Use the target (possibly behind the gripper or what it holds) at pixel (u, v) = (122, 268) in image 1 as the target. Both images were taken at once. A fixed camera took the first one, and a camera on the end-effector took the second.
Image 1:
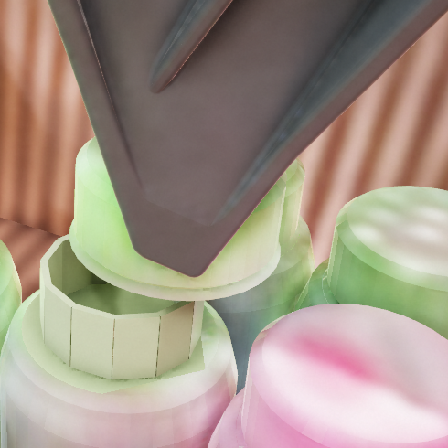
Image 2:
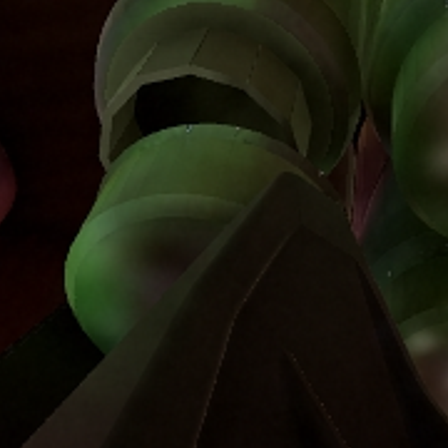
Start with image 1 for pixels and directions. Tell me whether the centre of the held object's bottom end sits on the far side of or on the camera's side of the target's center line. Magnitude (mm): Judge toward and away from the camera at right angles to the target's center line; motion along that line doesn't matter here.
0.3 mm to the camera's side
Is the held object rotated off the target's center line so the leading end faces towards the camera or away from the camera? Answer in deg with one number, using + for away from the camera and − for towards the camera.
0
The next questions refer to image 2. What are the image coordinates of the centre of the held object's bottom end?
[222, 238]
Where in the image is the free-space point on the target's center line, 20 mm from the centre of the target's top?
[166, 244]
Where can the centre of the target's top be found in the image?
[199, 163]
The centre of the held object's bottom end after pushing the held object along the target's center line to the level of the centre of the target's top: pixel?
[231, 207]
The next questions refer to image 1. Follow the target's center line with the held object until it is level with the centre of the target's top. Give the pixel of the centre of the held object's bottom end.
[170, 273]
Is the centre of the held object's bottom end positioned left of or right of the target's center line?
Right
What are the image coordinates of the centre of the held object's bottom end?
[173, 237]
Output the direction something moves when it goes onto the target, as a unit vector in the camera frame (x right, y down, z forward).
[0.00, 0.88, 0.47]
